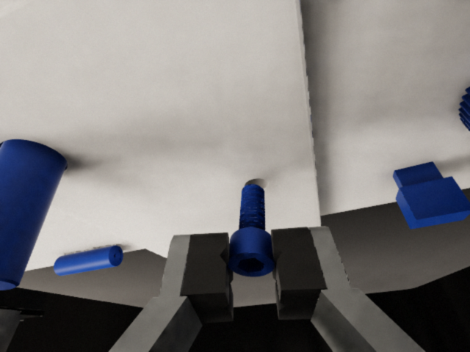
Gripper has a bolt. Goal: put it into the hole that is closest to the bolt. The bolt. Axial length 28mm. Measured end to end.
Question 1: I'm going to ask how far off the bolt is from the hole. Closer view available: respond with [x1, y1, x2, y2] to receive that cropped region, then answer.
[160, 100, 320, 260]
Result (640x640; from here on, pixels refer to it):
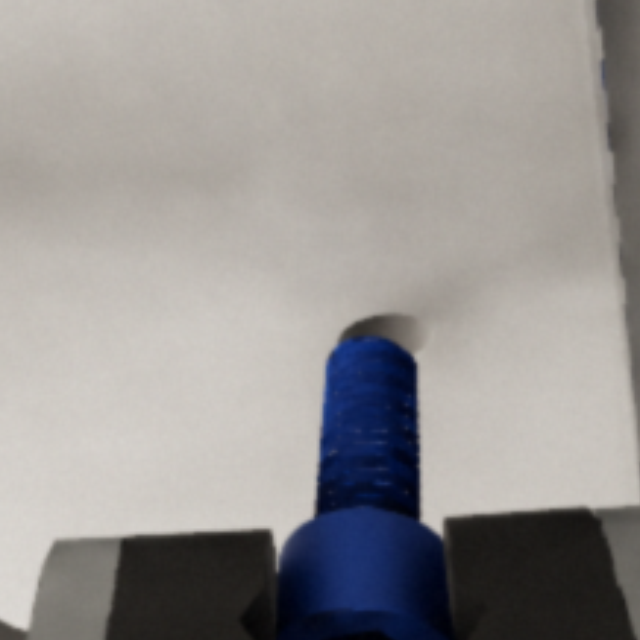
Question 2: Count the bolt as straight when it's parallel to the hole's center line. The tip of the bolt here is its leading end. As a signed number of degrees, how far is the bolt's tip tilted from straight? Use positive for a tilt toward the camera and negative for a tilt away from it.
-16.8°
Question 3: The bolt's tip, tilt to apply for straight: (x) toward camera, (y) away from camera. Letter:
x
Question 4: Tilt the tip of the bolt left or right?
Left
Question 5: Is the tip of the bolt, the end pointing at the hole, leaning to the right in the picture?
Yes
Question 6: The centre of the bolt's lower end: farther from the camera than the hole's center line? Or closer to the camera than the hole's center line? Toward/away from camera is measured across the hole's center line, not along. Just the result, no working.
Closer
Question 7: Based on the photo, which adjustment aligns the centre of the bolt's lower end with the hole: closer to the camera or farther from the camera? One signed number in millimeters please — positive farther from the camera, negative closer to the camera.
+7
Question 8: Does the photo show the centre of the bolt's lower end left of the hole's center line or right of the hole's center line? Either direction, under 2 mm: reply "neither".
neither
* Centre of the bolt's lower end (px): (371, 366)
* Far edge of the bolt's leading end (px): (374, 399)
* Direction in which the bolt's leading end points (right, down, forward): [0.07, -0.65, 0.76]
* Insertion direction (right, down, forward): [-0.07, -0.83, 0.56]
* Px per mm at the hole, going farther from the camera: 5.2
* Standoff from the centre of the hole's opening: 7 mm
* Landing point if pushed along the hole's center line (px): (363, 303)
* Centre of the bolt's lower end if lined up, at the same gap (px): (393, 401)
